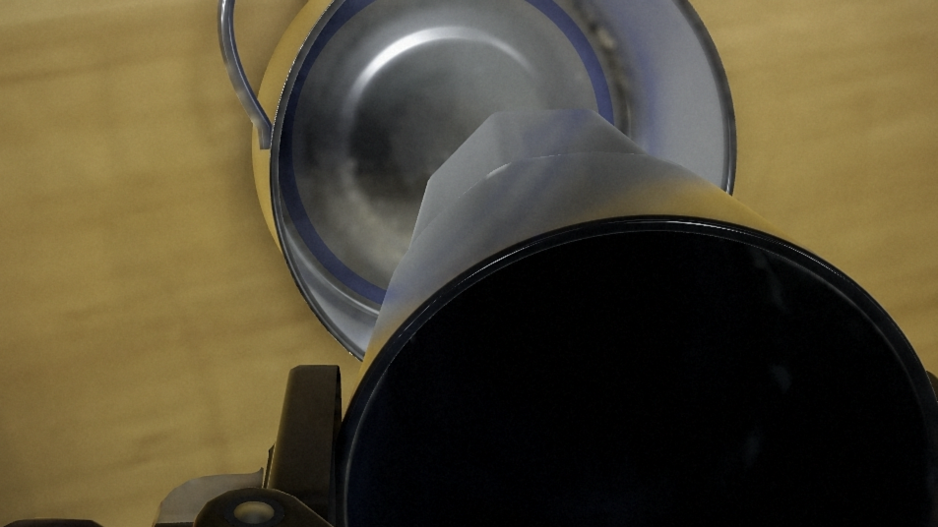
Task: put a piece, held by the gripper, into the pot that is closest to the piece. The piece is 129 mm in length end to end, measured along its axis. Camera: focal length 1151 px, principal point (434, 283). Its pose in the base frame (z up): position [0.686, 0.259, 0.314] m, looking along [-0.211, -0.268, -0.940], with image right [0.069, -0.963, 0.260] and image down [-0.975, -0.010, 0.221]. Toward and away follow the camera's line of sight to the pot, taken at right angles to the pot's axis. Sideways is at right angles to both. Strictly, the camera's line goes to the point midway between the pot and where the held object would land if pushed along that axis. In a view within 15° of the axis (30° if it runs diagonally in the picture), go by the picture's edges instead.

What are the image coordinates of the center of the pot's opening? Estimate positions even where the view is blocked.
(515, 171)

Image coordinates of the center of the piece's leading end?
(542, 221)

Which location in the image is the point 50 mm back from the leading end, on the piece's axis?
(566, 295)

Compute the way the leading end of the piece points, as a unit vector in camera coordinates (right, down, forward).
[0.00, -0.33, 0.94]

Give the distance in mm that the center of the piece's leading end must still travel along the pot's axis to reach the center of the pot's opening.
11.2 mm

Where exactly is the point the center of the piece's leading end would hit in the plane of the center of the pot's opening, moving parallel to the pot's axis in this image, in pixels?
(525, 213)

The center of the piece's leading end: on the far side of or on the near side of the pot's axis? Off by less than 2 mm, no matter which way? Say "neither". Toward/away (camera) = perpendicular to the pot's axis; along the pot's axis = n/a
Far side

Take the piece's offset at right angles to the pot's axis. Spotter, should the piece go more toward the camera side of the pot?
Yes

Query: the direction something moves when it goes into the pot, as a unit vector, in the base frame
[0.00, 0.00, -1.00]

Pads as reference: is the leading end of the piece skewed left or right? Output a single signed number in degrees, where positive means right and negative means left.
2

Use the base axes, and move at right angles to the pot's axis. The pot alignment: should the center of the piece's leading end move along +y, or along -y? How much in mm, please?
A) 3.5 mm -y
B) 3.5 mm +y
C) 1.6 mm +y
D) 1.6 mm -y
B

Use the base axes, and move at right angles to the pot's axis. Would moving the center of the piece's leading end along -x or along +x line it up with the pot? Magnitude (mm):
+x, 10.0 mm

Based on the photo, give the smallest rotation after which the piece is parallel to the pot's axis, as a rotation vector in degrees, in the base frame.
[14, 7, 0]

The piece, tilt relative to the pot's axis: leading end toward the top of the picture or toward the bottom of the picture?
Up

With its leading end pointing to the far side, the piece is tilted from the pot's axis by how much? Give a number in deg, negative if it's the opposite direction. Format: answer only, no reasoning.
11

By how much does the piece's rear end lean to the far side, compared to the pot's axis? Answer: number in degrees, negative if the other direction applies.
-11
